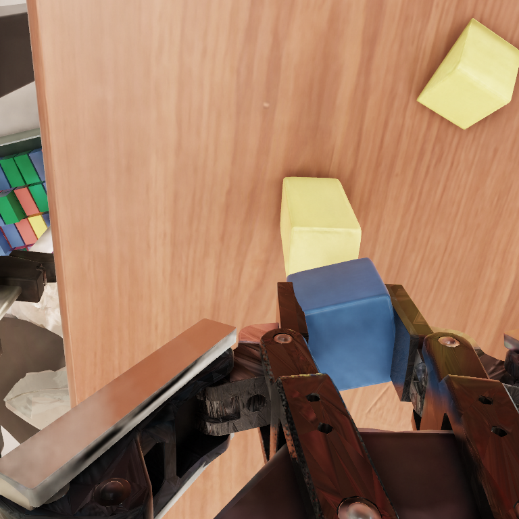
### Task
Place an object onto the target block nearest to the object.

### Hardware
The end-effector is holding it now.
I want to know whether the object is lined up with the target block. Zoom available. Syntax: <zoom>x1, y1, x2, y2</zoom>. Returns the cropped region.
<zoom>180, 160, 430, 410</zoom>
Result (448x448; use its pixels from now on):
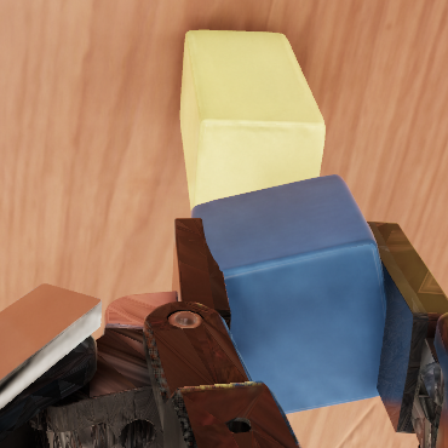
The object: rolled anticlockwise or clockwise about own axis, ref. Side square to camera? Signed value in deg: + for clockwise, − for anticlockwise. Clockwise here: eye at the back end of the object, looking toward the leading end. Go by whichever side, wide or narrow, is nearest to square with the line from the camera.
4
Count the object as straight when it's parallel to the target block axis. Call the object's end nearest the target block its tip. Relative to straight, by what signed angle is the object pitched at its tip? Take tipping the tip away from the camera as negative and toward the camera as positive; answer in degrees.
-8°
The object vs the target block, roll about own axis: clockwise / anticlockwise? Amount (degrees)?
anticlockwise, 16°
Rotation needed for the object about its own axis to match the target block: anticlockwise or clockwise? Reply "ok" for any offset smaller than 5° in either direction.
clockwise
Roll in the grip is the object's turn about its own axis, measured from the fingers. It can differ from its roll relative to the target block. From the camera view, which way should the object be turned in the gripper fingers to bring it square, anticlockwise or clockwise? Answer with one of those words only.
clockwise
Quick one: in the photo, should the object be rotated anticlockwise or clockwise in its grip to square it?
It should be rotated clockwise in its grip.
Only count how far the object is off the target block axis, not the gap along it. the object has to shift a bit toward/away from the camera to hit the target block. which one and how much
away, 2.4 mm
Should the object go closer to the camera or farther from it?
Farther
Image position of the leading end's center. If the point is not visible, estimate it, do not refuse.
[277, 254]
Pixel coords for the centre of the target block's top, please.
[258, 179]
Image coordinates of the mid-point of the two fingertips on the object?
[279, 265]
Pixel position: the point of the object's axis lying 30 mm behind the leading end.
[300, 336]
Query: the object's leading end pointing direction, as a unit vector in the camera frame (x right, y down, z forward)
[0.01, -0.38, 0.93]
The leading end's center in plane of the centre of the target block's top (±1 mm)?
no
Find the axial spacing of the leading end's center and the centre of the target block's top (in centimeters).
3.41 cm
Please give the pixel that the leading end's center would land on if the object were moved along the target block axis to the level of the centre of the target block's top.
[255, 170]
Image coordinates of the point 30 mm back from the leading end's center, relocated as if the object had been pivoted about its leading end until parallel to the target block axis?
[303, 355]
